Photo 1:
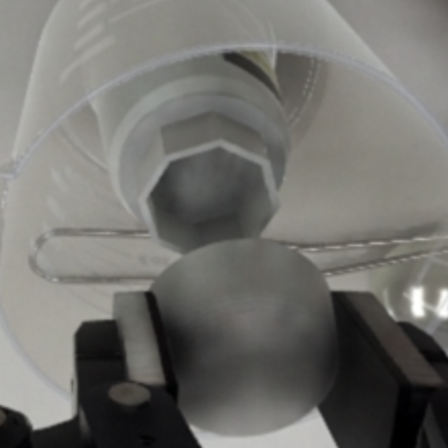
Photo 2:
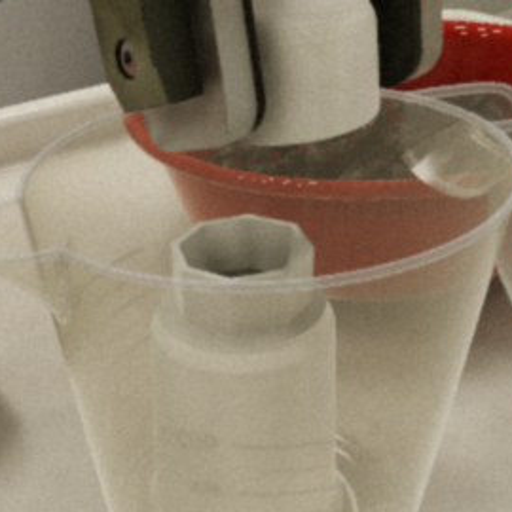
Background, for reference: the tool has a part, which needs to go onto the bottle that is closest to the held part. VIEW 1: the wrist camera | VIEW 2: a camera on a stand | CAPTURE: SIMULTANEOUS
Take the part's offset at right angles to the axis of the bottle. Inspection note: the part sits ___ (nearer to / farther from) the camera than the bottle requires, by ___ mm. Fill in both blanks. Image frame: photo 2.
Nearer to, 3.8 mm
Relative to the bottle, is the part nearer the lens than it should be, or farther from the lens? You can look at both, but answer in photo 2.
Nearer
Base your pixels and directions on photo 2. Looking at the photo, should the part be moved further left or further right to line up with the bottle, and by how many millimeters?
Further left, 5.7 mm
